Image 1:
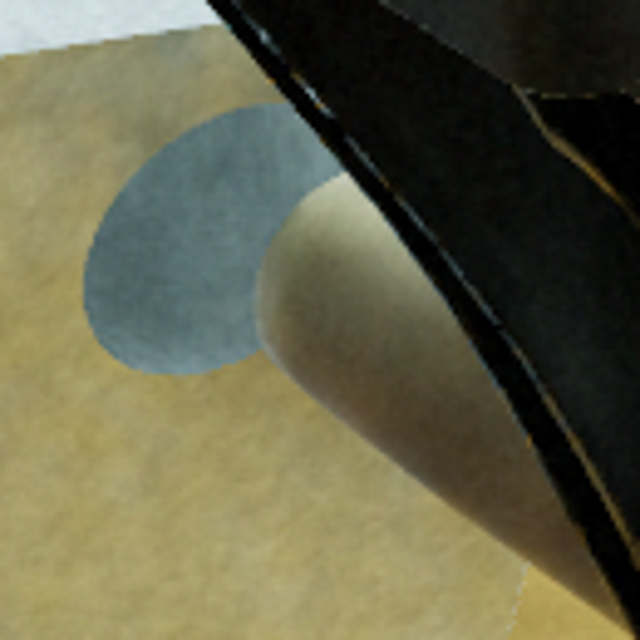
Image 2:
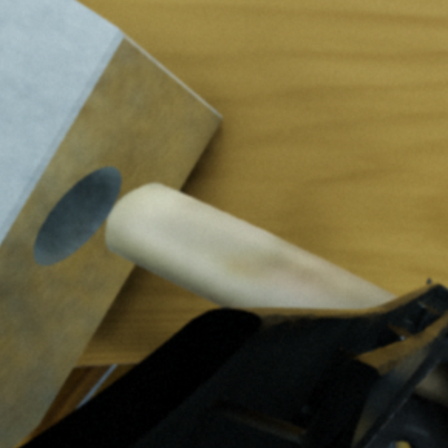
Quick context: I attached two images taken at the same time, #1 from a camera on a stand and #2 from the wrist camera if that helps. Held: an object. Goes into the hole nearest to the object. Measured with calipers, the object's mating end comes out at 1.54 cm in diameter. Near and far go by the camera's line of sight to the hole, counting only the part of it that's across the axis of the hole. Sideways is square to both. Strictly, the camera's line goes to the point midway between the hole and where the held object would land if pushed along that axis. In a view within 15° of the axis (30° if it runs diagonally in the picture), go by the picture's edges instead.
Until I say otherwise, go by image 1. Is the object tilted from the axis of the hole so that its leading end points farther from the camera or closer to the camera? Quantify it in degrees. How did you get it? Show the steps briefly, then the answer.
If it were straight, the object would be seen about 48° from end-on
It's seen about 42° from end-on
Its tail end leans 48 - 42 = 6° closer to the camera, so its leading end points farther from the camera
Final answer: farther, 6°
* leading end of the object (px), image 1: (333, 264)
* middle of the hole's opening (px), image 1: (226, 240)
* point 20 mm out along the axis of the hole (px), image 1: (399, 438)
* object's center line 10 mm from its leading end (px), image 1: (432, 330)
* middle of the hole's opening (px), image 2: (82, 215)
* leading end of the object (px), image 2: (127, 212)
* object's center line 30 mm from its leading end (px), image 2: (298, 293)
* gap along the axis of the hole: 5.2 mm
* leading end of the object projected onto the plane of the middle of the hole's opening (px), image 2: (90, 195)
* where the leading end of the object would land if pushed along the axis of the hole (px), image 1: (288, 215)

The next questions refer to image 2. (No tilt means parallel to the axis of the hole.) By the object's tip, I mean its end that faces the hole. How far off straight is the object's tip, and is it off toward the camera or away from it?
12°, away from the camera

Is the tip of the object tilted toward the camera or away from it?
away
